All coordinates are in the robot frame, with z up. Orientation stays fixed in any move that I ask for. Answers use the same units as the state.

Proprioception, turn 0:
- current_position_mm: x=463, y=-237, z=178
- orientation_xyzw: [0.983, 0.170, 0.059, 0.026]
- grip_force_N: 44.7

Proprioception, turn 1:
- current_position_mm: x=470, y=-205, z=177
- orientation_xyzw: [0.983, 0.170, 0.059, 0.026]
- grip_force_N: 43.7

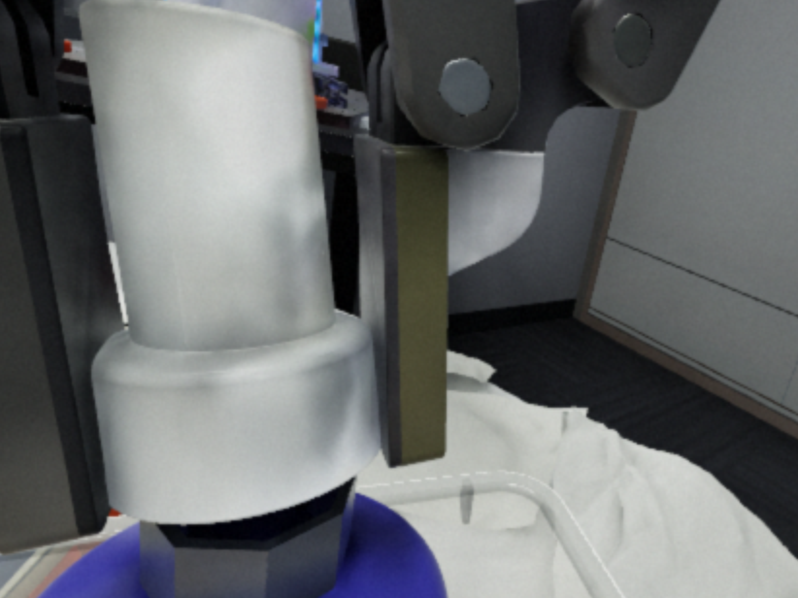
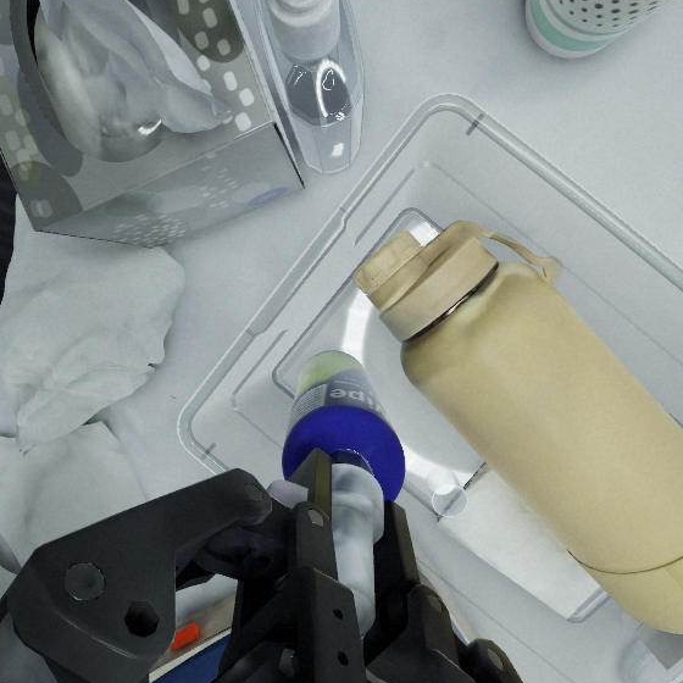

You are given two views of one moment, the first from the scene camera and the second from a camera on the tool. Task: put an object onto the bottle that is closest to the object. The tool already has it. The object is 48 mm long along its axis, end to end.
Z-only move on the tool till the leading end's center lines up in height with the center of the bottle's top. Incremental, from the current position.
x=0, y=0, z=-4
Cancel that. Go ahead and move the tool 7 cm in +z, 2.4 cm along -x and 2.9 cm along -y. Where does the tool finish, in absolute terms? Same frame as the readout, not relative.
x=446, y=-234, z=247
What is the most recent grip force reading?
43.7 N
